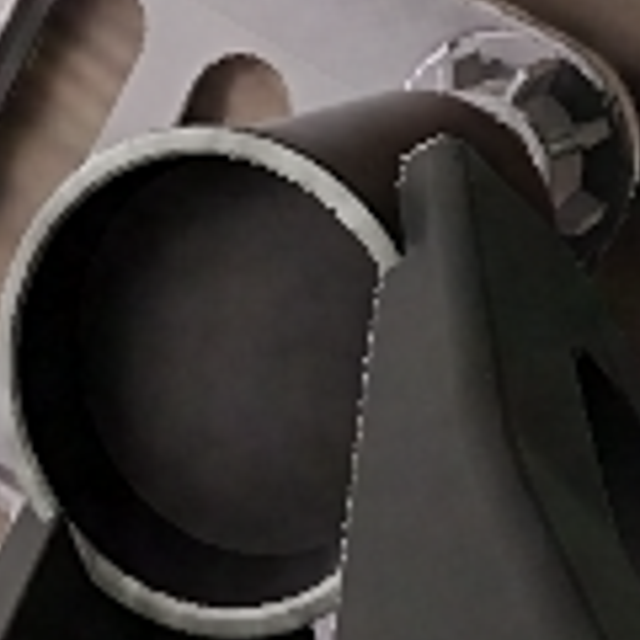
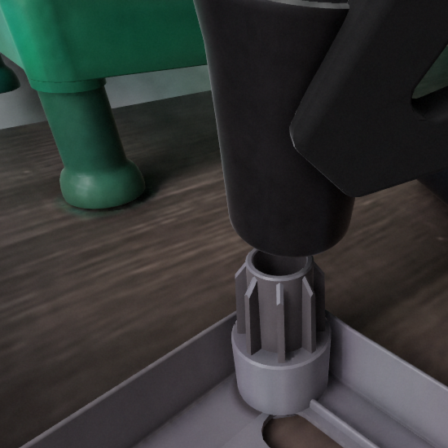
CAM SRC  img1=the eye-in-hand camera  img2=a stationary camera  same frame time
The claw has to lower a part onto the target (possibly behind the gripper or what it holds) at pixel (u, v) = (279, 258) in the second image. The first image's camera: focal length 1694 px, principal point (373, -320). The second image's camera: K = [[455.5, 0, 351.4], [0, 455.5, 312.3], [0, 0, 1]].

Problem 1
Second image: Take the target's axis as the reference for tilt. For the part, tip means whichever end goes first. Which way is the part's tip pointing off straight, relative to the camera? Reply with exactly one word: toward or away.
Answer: away
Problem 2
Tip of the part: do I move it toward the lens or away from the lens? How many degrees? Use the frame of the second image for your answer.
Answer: Toward the lens, 7°
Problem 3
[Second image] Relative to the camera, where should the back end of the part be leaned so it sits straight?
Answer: Away from the camera
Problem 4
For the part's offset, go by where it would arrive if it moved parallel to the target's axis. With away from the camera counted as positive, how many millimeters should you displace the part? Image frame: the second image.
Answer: 2.7 mm
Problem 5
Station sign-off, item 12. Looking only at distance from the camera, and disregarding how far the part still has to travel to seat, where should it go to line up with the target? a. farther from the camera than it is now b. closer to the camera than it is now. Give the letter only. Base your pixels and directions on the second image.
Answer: a
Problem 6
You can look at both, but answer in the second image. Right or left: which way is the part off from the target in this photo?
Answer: It's off to the right.
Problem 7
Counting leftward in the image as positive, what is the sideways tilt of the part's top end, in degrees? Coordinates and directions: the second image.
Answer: -3°
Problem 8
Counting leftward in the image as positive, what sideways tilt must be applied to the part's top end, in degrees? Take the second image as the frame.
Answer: 3°
